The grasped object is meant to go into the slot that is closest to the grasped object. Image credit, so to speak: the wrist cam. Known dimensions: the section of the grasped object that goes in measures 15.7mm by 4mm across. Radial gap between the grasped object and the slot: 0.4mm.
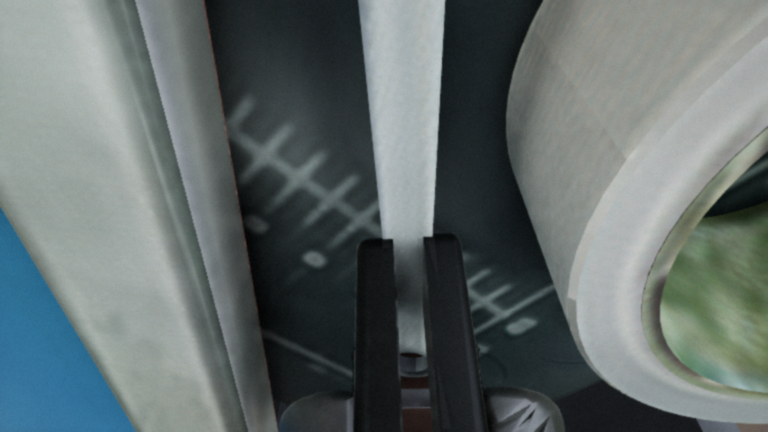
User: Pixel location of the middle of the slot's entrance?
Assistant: (409, 398)
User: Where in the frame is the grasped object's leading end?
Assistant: (410, 370)
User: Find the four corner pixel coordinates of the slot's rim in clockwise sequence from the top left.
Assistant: (378, 390), (440, 389), (442, 406), (377, 407)
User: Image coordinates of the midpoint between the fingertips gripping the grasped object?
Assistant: (408, 263)
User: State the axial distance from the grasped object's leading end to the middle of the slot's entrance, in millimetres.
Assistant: 2.4 mm
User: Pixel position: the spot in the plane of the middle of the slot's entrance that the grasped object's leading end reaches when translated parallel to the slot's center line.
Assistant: (410, 374)
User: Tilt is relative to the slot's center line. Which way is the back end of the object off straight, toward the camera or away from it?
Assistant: Toward the camera, by 6°.
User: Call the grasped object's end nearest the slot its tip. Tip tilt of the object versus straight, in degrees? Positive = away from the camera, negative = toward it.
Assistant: +6°
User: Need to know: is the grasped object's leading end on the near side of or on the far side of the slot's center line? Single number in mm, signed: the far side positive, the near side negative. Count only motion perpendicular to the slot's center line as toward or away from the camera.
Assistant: 6.8
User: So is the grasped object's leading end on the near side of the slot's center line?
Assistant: No
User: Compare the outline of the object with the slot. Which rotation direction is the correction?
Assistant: Counterclockwise
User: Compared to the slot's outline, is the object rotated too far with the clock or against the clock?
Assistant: with
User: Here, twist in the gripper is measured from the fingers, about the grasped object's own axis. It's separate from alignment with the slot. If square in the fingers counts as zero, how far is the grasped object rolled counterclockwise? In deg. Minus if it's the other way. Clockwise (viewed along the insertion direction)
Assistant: -6
